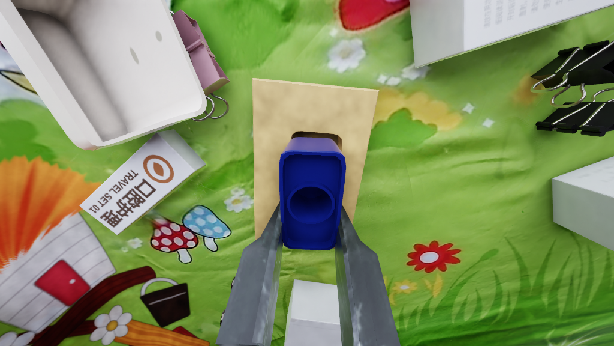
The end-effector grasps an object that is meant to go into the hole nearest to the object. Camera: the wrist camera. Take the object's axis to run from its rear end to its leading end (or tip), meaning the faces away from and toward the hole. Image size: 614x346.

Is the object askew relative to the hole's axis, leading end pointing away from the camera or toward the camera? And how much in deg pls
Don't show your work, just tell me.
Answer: 5° toward
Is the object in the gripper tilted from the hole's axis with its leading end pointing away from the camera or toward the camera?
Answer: Toward
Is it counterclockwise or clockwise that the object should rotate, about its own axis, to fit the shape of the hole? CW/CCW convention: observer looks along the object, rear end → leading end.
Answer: Clockwise
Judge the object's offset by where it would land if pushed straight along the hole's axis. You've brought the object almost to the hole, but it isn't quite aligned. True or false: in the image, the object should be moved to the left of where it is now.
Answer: False
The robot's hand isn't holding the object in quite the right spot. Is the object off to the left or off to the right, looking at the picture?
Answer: It's off to the left.
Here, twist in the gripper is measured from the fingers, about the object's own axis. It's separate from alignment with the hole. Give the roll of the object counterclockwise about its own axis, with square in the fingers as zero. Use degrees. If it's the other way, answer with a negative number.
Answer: 1
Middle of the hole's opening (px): (312, 179)
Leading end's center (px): (310, 179)
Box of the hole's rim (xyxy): [285, 130, 344, 220]
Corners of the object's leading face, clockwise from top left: (288, 135), (336, 137), (329, 215), (289, 214)
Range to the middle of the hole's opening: 10.1 cm
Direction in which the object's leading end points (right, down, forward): [0.02, -0.42, 0.91]
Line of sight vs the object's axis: 27°
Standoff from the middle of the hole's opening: 2 mm
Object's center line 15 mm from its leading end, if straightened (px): (311, 192)
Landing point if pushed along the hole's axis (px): (310, 178)
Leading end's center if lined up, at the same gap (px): (312, 180)
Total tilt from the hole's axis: 5°
